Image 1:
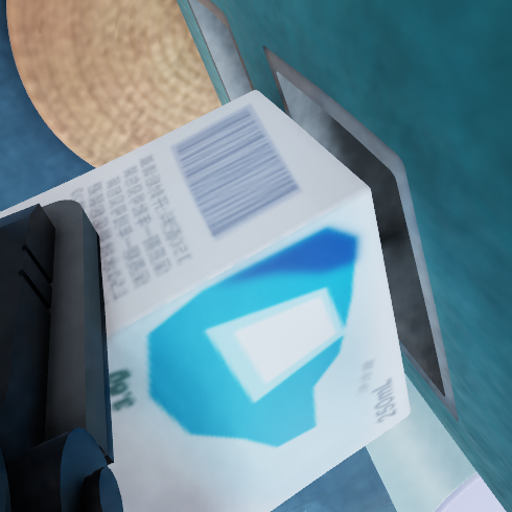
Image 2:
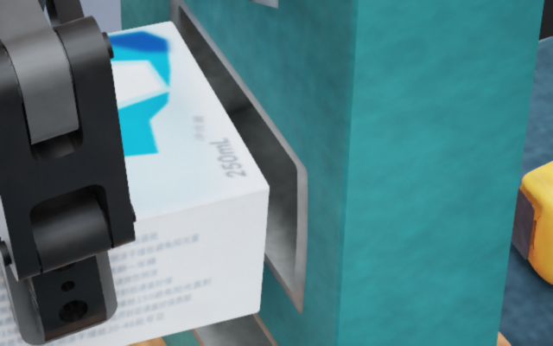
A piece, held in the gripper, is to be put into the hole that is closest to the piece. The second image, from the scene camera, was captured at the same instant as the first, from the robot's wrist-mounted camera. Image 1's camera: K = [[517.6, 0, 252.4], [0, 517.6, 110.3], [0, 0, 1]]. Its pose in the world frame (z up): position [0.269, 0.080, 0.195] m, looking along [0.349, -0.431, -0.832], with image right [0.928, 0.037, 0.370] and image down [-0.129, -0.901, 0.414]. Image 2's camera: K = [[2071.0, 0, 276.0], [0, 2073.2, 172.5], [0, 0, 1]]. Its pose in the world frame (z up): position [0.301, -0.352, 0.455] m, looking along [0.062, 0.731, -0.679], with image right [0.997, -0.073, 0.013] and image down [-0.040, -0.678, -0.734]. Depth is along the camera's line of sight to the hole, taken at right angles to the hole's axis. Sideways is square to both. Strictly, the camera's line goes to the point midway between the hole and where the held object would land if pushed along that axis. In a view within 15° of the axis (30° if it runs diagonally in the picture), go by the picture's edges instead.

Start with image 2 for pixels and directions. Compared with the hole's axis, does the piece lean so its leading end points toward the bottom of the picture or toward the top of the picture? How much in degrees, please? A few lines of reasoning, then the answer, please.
Leading end at (216, 162)
10 mm back along its center line: (176, 171)
If it were straight, that would be at (177, 174)
The difference has a component of 3.5 px toward the top of the picture
At about 4.26 px/mm, that's 3.5 / 4.26 = 0.8 mm
Its tail end leans asin(0.8 / 10) = 5° that way, so its leading end points toward the bottom of the picture
So: 5° down
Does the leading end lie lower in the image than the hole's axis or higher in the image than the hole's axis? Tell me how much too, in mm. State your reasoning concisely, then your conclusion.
Leading end at (216, 162), hole at (235, 146)
Gap along the axis ≈ 5.7 mm
Pushed straight in, it lands at (238, 155)
Its miss has a component of 9.7 px toward the bottom of the picture
Scale that way ≈ 4.22 px/mm
Offset = 9.7 / 4.22 = 2.3 mm
So: 2.3 mm lower
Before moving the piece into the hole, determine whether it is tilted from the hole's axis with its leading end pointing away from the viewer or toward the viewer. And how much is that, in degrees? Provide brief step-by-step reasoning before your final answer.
If it were straight, the piece would be seen about 72° from end-on
It's seen about 73° from end-on
Its tail end leans 73 - 72 = 1° away from the viewer, so its leading end points toward the viewer
So: 1° toward
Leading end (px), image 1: (335, 250)
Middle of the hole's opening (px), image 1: (361, 235)
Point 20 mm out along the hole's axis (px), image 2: (158, 170)
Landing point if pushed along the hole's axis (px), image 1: (359, 237)
